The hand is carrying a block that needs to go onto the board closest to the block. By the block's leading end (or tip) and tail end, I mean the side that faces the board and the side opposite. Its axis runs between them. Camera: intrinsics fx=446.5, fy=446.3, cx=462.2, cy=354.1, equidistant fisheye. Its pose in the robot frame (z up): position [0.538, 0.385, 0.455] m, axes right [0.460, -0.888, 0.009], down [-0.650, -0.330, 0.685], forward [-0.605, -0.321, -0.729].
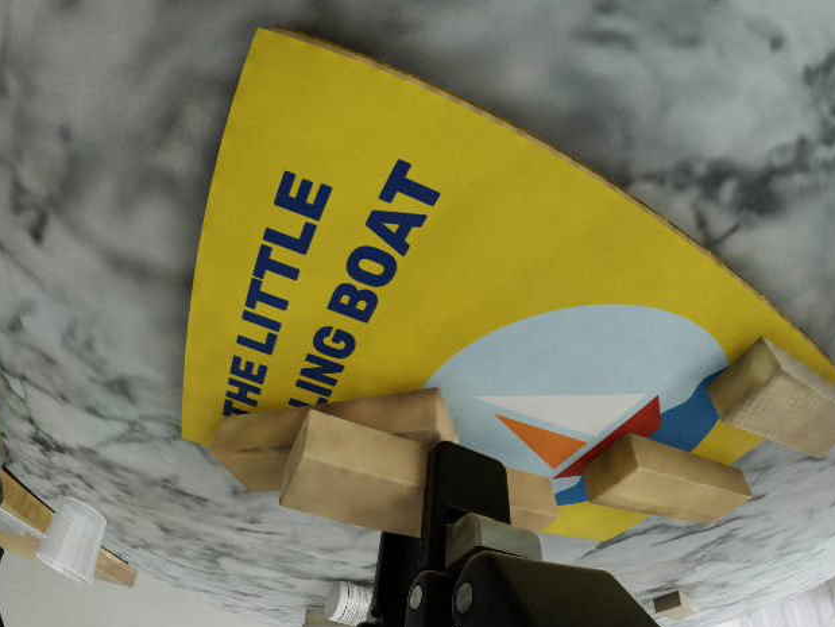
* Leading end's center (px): [423, 473]
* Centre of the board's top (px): [507, 430]
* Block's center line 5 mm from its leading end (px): [424, 487]
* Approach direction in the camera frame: [-0.01, -0.68, 0.73]
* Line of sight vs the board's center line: 53°
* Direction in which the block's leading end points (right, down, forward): [-0.11, -0.63, 0.77]
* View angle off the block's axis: 54°
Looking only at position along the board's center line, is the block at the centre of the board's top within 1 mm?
No
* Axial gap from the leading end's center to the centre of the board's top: 15.6 mm
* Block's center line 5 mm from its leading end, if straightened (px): [422, 488]
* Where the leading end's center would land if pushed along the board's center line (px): [425, 430]
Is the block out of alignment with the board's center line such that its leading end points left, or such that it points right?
Left
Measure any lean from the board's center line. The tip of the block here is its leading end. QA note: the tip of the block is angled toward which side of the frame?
Left
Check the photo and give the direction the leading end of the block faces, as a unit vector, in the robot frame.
[-0.11, 0.06, -0.99]
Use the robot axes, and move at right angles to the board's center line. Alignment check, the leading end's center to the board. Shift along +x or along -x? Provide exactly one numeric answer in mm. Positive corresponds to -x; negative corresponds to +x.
-11.2
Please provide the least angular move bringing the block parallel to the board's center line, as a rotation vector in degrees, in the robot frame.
[-3, -6, 0]
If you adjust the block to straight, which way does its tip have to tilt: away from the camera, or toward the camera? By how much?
Toward the camera, 4 degrees
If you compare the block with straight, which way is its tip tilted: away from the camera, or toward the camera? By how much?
Away from the camera, 4 degrees
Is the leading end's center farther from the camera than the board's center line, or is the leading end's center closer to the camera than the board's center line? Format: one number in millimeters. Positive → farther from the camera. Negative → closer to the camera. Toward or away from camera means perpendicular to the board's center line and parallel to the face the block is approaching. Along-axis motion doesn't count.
-0.9
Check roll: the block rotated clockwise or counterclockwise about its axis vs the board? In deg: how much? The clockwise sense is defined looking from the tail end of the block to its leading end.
3° clockwise
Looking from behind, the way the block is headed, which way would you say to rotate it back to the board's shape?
Counterclockwise.
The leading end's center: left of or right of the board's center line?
Left
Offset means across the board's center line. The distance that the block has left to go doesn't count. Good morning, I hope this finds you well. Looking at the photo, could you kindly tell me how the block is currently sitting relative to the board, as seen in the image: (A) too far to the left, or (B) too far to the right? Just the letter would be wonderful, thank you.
A
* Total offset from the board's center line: 25.3 mm
